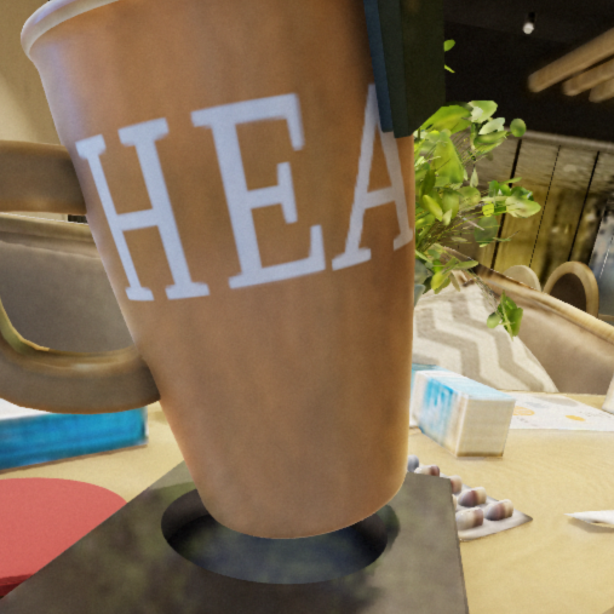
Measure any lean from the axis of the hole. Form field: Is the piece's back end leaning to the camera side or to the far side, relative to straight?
The back end leans 8° to the camera side.

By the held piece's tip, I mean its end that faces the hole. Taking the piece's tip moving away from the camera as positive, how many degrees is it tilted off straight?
8°

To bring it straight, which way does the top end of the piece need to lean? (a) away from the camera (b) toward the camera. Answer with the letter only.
a

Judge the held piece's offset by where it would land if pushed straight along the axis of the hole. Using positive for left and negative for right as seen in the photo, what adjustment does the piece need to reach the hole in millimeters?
+9 mm

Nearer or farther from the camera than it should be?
farther

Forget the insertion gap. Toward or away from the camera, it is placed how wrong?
Too far away from the camera

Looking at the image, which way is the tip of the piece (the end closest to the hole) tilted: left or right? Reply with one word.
right
